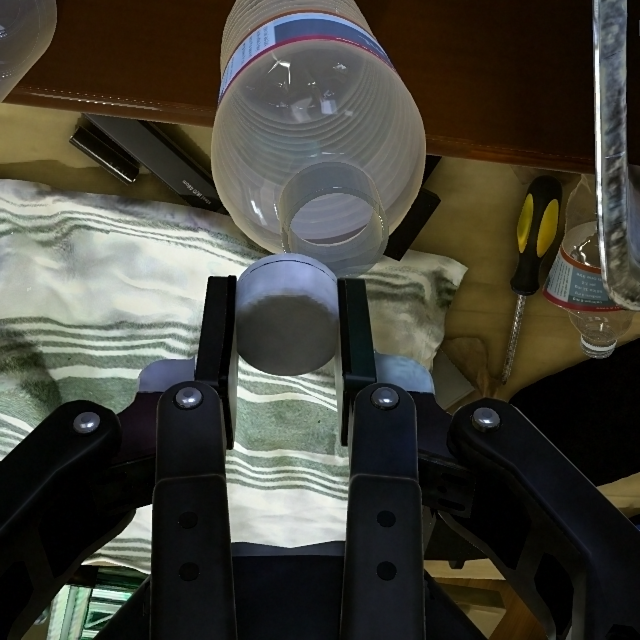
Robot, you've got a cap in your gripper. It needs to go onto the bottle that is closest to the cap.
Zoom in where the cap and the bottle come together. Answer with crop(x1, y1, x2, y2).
crop(150, 110, 500, 460)
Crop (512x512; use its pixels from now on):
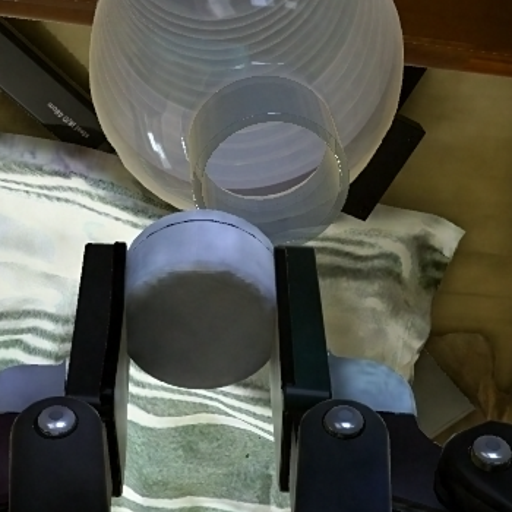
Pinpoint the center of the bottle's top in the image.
(271, 186)
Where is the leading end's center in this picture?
(201, 275)
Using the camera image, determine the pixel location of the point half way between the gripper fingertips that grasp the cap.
(200, 290)
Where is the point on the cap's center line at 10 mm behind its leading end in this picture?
(200, 310)
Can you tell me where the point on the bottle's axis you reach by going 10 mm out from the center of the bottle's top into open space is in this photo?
(277, 215)
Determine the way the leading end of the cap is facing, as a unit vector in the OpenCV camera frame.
[-0.02, -0.58, 0.81]
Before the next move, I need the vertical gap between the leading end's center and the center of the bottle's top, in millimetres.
3.2
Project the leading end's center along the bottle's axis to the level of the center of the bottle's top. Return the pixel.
(200, 265)
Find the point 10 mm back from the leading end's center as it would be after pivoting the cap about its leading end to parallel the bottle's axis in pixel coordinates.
(204, 308)
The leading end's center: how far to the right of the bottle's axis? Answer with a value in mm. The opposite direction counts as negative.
-13.5
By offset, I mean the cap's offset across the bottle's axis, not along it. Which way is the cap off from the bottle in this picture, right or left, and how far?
Left, 13.5 mm
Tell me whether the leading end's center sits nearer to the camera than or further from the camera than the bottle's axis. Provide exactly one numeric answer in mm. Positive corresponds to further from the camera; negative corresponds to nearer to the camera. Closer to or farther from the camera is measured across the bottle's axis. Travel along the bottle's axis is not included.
13.0
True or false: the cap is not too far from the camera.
False
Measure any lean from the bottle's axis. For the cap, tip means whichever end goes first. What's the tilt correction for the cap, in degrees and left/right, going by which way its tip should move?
4° left
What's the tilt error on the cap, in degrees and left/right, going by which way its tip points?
4° right
